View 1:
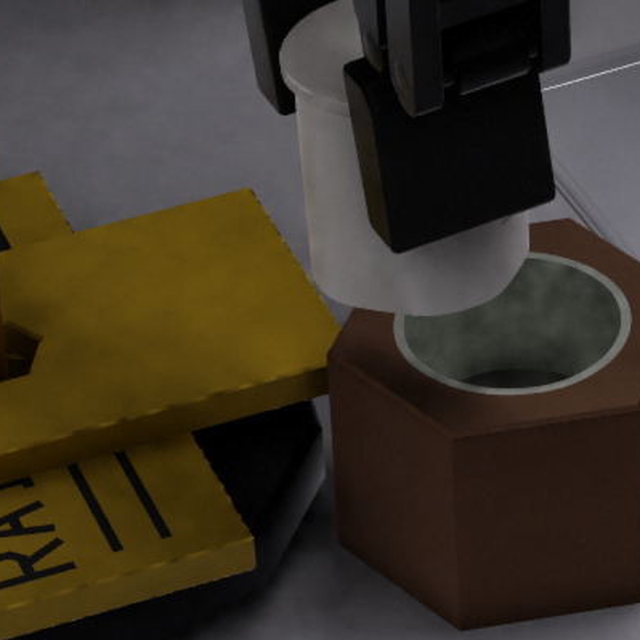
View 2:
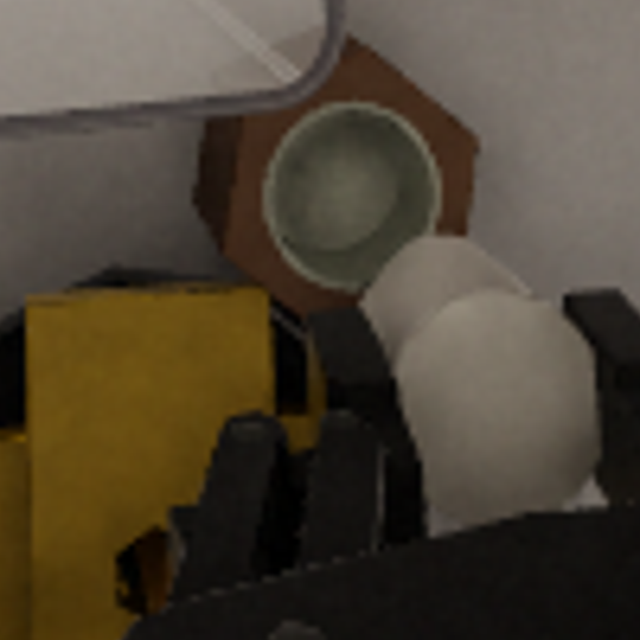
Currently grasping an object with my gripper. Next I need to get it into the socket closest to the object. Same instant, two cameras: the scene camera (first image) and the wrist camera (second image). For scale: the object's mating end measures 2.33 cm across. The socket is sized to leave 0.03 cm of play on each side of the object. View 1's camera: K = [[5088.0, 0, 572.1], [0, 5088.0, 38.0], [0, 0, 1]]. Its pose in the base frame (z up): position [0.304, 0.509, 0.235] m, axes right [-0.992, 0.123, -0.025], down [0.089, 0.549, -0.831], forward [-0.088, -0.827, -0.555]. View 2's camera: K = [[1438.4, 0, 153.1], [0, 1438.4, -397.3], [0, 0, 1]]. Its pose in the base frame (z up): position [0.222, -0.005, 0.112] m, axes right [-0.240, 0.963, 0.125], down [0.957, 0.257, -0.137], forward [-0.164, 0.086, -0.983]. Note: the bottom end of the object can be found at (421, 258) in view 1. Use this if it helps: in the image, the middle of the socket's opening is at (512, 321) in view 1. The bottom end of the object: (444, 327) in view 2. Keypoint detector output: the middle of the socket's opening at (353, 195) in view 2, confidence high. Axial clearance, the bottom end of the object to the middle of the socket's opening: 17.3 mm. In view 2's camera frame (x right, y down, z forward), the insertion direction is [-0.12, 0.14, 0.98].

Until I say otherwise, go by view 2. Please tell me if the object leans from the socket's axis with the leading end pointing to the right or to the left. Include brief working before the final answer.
Leading end at (444, 327)
20 mm back along its center line: (484, 388)
If it were straight, that would be at (498, 387)
The difference has a component of 14.0 px to the left
At about 8.11 px/mm, that's 14.0 / 8.11 = 1.7 mm
Its rear end leans asin(1.7 / 20) = 5° that way, so its leading end points to the right
So: Right
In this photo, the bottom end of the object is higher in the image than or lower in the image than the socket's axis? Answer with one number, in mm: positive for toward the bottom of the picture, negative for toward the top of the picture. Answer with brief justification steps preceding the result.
Leading end at (444, 327), socket at (353, 195)
Gap along the axis ≈ 17.3 mm
Pushed straight in, it lands at (405, 284)
Its miss has a component of 91.3 px toward the bottom of the picture
Scale that way ≈ 7.27 px/mm
Offset = 91.3 / 7.27 = 12.6 mm
So: 12.6
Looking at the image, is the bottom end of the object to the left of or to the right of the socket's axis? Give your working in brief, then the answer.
Leading end at (444, 327), socket at (353, 195)
Gap along the axis ≈ 17.3 mm
Pushed straight in, it lands at (405, 284)
Its miss has a component of 50.4 px to the right
Scale that way ≈ 6.73 px/mm
Offset = 50.4 / 6.73 = 7.5 mm
So: Right
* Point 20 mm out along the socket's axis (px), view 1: (506, 173)
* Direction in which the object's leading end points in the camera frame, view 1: [0.06, 0.87, 0.49]
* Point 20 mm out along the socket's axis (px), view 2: (392, 236)
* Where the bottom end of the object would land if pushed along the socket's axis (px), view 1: (427, 387)
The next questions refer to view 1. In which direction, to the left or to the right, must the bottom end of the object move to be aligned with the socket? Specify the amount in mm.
Right, 9.5 mm
